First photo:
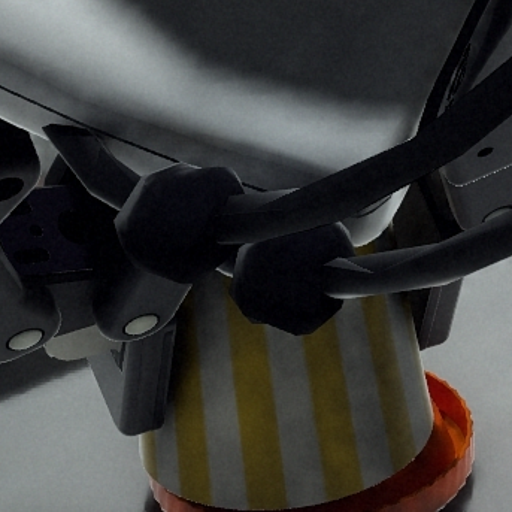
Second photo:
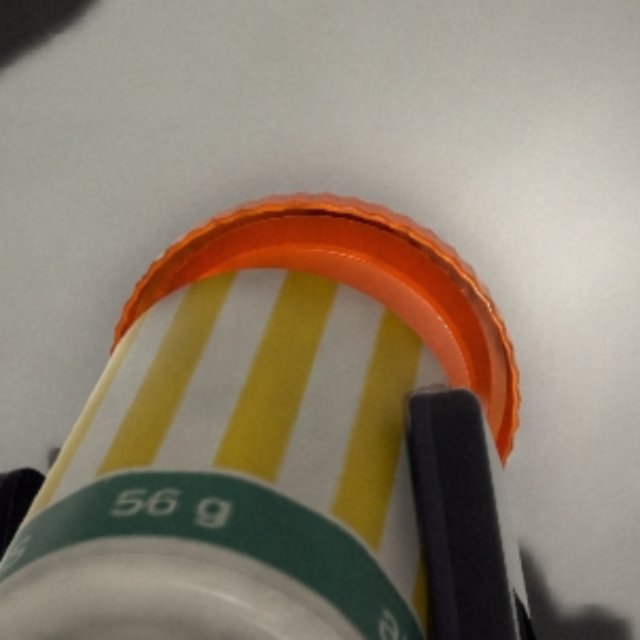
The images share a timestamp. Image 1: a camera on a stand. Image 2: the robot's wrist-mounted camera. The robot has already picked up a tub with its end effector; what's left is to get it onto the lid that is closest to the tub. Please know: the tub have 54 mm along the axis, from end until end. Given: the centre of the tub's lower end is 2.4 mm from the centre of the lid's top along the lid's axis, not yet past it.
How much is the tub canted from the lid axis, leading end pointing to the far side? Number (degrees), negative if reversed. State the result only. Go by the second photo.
0.8
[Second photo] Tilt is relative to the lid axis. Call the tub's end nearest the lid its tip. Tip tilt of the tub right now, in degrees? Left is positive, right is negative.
-1.8°
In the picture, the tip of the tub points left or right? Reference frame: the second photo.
right
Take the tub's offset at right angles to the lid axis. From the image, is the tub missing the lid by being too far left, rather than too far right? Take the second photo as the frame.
Yes
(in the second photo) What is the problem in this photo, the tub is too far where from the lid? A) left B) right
A
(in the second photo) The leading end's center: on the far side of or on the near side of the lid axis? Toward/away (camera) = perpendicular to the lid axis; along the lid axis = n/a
far side
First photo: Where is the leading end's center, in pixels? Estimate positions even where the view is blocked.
[286, 432]
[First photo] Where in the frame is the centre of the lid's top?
[308, 428]
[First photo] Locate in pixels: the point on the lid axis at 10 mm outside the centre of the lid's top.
[302, 373]
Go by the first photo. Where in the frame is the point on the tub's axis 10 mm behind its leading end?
[278, 376]
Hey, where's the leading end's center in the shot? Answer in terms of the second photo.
[275, 444]
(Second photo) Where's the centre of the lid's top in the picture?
[307, 404]
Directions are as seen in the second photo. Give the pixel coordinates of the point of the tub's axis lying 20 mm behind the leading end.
[245, 533]
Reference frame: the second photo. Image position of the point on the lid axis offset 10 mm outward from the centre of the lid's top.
[298, 443]
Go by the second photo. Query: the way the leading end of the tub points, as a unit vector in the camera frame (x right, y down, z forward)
[0.18, -0.30, 0.94]
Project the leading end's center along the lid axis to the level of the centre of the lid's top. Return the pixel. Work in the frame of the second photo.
[277, 435]
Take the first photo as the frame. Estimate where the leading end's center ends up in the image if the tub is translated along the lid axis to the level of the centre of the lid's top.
[287, 445]
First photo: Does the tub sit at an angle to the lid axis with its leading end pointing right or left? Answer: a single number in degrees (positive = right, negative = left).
1.6
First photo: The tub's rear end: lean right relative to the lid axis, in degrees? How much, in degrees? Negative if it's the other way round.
-1.6
